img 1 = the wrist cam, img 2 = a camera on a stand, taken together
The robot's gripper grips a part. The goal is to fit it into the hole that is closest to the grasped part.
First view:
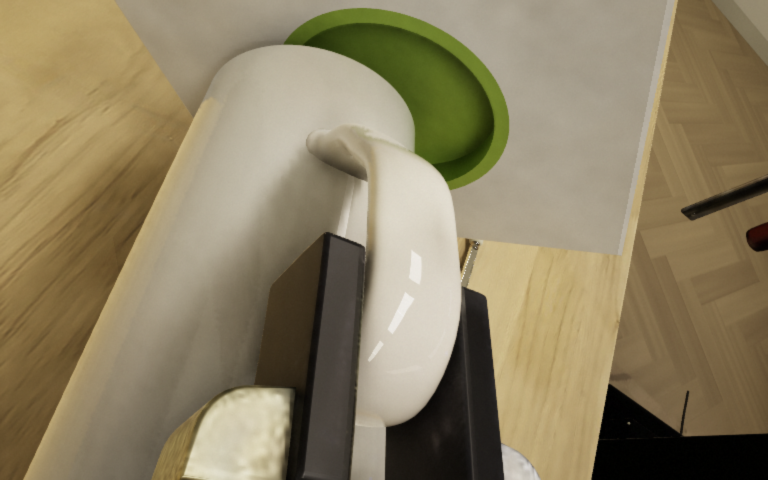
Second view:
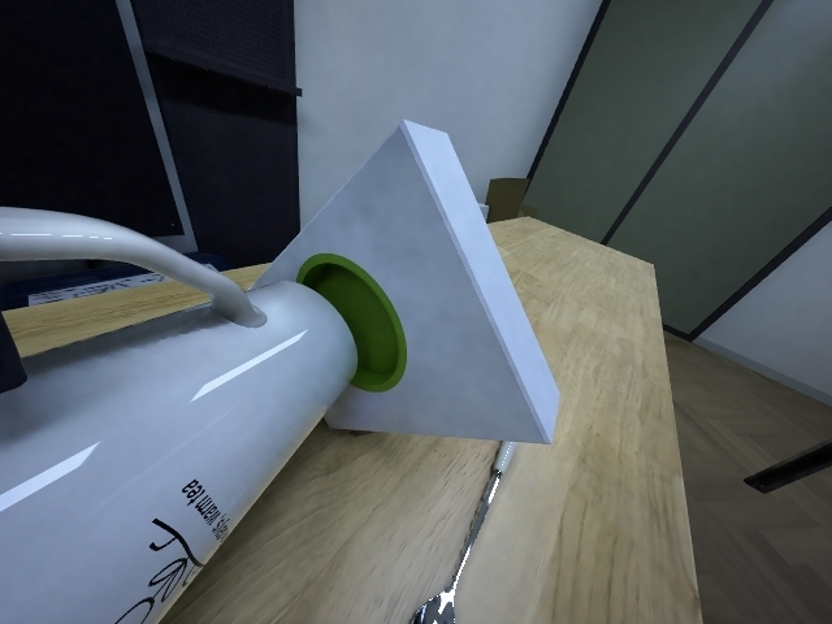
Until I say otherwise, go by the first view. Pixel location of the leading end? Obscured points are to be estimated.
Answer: (313,122)
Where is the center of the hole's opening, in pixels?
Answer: (387,116)
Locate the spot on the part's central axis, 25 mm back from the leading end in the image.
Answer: (299,183)
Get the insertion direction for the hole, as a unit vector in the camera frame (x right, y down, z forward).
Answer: [0.28, -0.81, 0.51]
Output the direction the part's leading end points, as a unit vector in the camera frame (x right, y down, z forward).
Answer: [0.12, -0.87, 0.48]
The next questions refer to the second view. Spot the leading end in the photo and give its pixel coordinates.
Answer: (308,337)
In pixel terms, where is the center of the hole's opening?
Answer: (344,328)
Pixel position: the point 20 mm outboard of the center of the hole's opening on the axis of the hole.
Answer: (313,347)
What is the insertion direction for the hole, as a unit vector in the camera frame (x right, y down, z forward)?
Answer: [0.54, -0.39, 0.75]
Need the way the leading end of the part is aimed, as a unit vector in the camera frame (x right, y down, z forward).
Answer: [0.38, -0.42, 0.82]
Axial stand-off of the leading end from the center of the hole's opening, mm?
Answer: 8.4 mm
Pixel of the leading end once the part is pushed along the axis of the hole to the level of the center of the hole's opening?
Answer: (320,331)
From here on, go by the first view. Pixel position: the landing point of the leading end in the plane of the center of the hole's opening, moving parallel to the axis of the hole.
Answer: (322,105)
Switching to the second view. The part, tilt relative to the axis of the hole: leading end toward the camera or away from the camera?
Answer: Away
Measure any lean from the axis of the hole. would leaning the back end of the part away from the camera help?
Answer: yes
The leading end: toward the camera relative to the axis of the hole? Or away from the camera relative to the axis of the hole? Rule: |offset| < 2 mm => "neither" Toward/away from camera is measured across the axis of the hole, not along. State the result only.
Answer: Away
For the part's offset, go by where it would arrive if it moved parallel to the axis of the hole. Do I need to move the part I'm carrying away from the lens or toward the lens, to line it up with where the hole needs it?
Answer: I need to move it toward the lens.
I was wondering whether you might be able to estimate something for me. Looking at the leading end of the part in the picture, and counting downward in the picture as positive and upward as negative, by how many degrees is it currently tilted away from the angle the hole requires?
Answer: -5.4°
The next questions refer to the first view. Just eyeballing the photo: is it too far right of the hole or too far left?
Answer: It's too far left.
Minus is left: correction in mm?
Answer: 21.6 mm
